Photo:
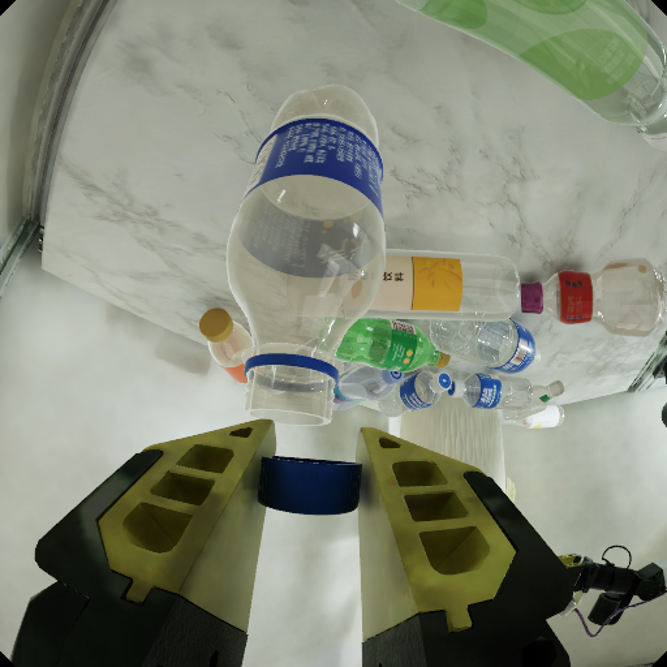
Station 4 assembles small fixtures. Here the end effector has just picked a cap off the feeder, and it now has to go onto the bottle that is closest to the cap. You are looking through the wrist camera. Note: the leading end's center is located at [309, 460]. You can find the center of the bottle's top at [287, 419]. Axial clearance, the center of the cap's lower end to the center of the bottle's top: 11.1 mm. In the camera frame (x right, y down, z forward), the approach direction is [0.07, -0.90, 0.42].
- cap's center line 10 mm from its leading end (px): [307, 496]
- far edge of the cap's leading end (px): [308, 458]
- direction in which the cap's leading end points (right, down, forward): [0.07, -0.93, 0.36]
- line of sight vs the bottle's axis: 81 degrees
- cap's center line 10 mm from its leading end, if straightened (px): [306, 496]
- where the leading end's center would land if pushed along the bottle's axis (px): [313, 420]
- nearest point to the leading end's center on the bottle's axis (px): [282, 457]
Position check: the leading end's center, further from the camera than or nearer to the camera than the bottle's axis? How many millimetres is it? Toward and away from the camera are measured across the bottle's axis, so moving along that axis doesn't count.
Hard to tell from this view: somewhere between 6 mm nearer and 5 mm further. A closer look or another angle would help.
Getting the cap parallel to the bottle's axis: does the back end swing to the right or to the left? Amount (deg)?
1 degree left
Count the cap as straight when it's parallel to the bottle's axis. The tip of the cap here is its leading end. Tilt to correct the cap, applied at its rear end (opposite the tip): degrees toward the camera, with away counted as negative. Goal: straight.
4°
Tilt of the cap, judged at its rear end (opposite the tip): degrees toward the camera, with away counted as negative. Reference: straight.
-4°
